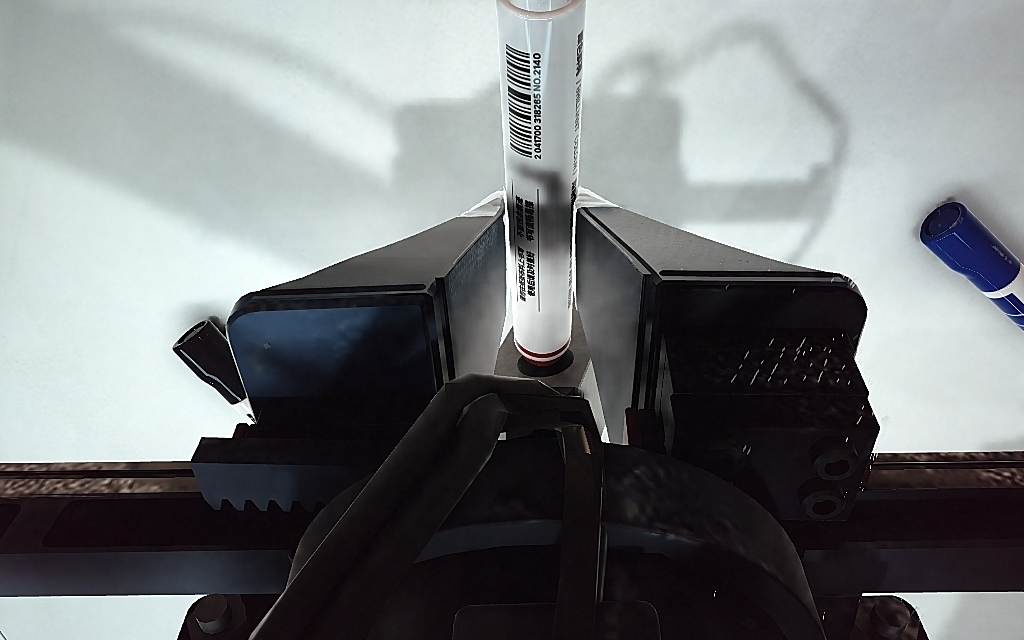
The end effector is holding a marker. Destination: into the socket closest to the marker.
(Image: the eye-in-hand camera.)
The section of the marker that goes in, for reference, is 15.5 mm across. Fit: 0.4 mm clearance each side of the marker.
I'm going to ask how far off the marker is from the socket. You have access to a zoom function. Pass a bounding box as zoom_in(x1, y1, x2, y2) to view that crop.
zoom_in(400, 160, 650, 410)
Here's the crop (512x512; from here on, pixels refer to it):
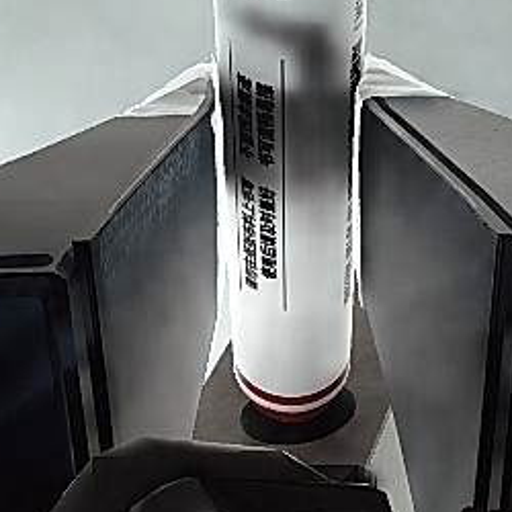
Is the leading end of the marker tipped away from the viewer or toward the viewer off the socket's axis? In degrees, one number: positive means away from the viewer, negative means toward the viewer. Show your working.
If it were straight, the marker would be seen about 59° from end-on
It's seen about 30° from end-on
Its rear end leans 59 - 30 = 29° toward the viewer, so its leading end points away from the viewer
Answer: 29
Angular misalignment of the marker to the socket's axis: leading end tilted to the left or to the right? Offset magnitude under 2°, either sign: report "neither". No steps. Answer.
Left
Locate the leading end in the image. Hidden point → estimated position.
(291, 386)
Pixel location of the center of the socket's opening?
(297, 411)
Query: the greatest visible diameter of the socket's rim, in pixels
117 px
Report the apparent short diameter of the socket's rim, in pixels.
63 px
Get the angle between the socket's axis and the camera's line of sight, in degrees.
58°
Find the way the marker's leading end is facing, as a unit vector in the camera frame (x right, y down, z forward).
[0.03, 0.54, 0.84]
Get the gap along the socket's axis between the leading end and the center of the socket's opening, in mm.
4.1 mm
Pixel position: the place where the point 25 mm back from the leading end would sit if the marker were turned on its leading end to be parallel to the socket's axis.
(260, 224)
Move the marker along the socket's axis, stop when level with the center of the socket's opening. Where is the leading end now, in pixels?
(296, 411)
